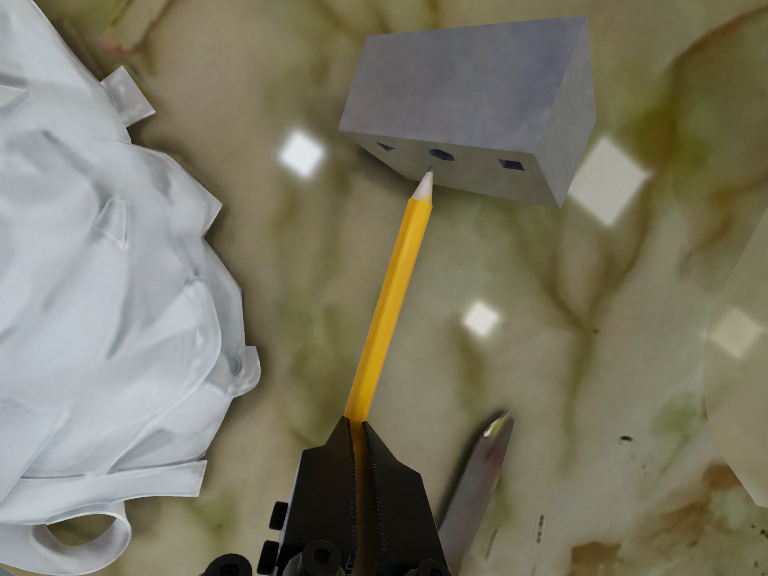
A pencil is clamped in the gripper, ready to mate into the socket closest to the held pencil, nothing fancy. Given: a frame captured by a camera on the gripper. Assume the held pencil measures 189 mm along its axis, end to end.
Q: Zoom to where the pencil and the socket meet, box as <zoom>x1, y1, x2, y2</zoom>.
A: <zoom>370, 140, 520, 290</zoom>
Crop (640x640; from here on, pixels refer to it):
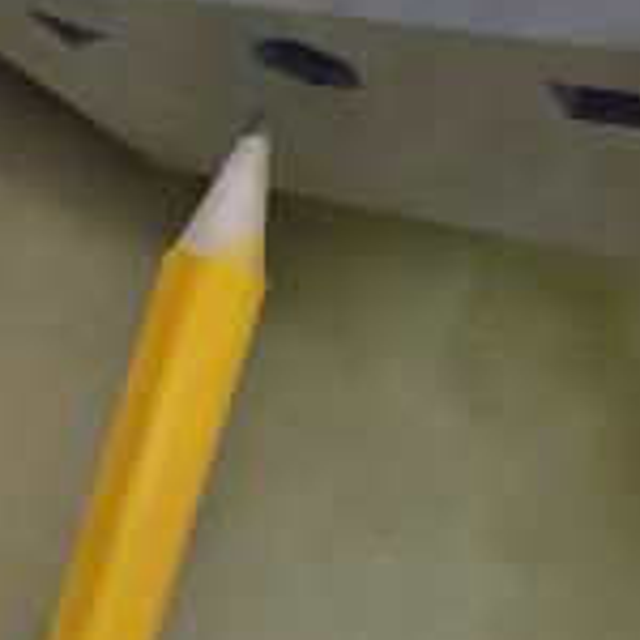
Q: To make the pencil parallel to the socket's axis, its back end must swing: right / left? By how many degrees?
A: left, 2 degrees
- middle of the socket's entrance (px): (305, 64)
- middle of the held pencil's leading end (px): (264, 112)
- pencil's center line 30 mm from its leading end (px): (142, 510)
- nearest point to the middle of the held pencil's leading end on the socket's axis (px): (284, 122)
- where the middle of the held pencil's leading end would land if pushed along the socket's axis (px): (284, 54)
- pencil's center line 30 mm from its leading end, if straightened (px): (126, 506)
